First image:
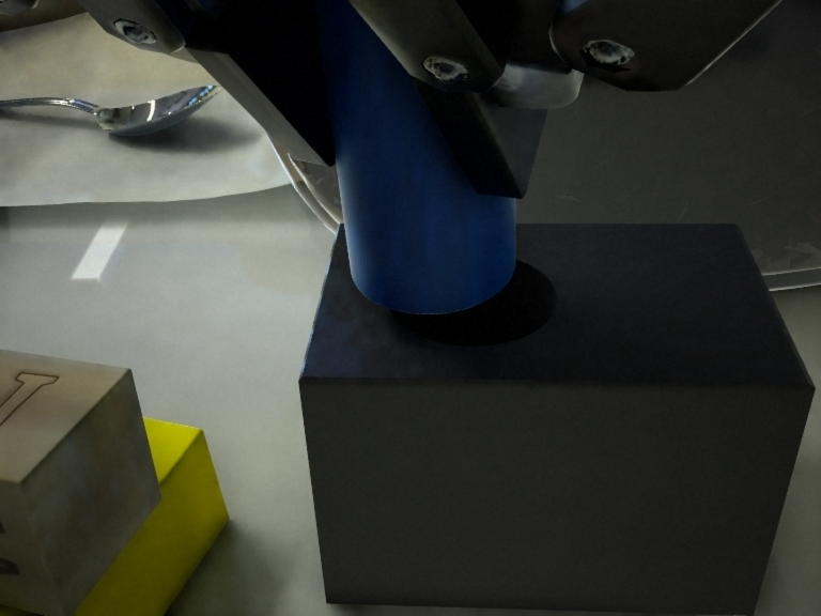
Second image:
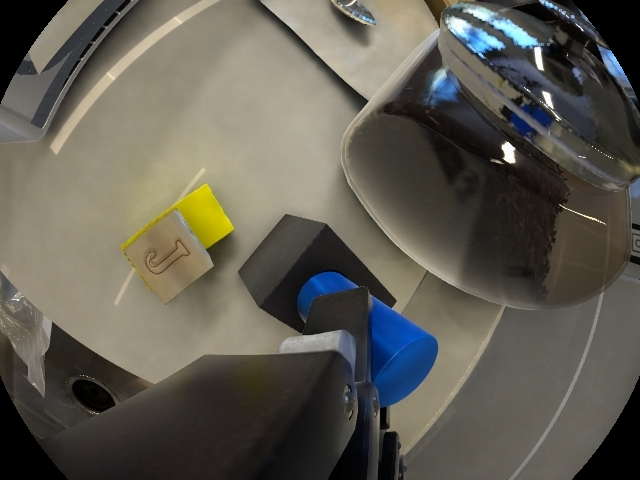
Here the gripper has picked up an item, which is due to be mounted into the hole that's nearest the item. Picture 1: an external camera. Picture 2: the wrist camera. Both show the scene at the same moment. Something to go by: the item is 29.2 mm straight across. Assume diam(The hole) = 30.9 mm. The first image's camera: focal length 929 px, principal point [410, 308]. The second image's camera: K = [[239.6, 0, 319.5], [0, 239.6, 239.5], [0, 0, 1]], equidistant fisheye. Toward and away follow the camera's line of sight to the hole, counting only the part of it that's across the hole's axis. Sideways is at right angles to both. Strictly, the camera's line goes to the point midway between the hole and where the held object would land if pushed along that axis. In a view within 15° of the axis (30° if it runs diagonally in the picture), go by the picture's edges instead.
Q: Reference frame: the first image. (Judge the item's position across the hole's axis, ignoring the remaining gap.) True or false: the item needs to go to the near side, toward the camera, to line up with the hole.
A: False
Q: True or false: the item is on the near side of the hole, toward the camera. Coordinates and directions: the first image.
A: True
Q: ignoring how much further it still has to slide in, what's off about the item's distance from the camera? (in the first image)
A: it's too close
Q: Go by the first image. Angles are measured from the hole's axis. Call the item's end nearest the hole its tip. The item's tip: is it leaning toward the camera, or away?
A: away
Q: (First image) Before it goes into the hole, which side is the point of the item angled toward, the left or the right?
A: It's angled toward the right.
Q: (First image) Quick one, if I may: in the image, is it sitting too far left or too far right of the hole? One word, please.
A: left
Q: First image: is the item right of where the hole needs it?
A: no
